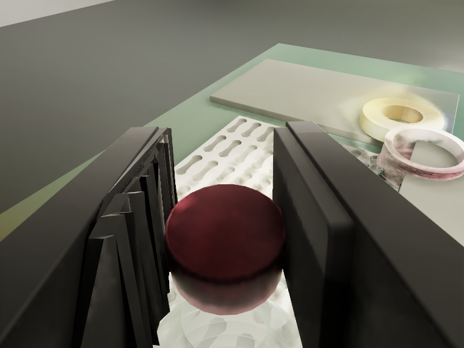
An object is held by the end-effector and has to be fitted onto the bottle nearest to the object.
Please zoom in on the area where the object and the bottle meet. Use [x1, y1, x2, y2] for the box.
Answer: [110, 128, 330, 348]
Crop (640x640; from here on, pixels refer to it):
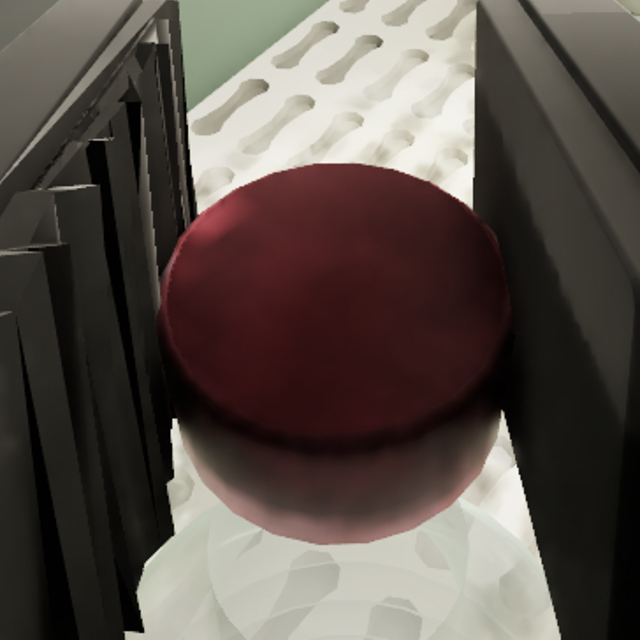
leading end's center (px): x=340, y=392
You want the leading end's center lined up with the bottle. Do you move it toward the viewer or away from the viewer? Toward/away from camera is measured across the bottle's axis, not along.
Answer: toward
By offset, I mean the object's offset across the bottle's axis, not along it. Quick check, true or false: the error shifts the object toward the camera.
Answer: False
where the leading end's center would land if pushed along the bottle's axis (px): x=343, y=494
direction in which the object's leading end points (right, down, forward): [0.01, 0.73, 0.69]
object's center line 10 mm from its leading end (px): x=337, y=316
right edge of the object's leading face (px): x=500, y=385
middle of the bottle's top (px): x=338, y=536
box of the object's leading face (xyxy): [178, 266, 502, 551]
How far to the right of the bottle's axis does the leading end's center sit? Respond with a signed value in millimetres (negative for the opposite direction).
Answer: 0.6
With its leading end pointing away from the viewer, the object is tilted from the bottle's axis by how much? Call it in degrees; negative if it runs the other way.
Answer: 6
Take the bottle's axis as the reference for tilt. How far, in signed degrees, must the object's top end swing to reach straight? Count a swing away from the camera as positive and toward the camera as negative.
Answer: +6°
